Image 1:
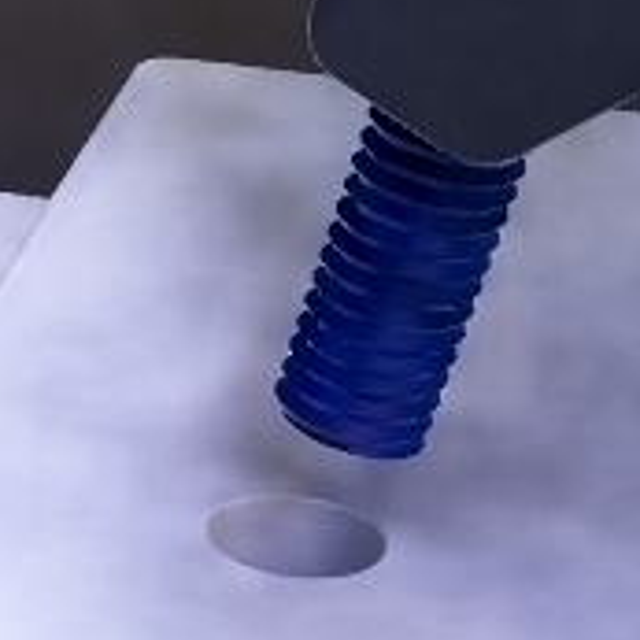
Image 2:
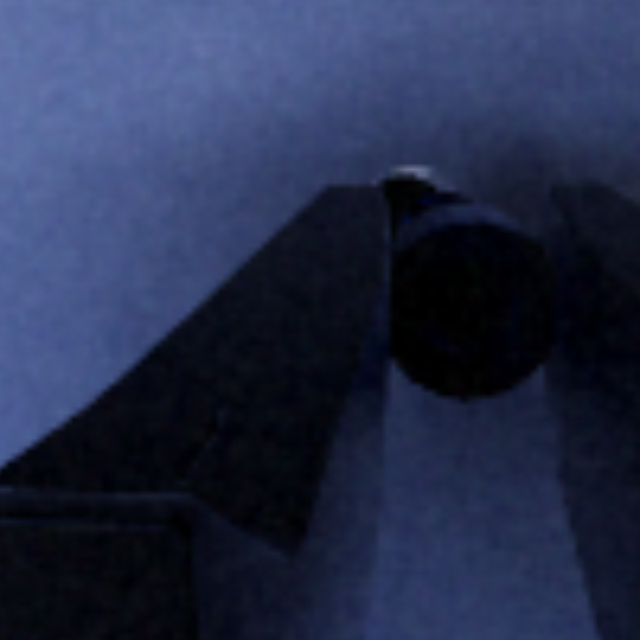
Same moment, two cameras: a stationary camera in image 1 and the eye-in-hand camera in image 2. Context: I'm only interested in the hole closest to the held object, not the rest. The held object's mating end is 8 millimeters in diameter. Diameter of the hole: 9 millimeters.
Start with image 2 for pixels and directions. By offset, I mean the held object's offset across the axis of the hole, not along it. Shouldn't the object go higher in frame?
Yes
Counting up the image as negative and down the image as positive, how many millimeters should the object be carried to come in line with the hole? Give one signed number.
-1.7 mm
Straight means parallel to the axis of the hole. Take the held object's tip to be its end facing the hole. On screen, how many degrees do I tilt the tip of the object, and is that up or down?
11°, down
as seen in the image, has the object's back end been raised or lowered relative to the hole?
it's been lowered.
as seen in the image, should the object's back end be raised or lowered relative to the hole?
it should be raised.
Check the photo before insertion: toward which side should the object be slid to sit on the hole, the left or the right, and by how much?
The left, 2.3 mm
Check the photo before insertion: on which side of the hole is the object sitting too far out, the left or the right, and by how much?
The right, 2.3 mm
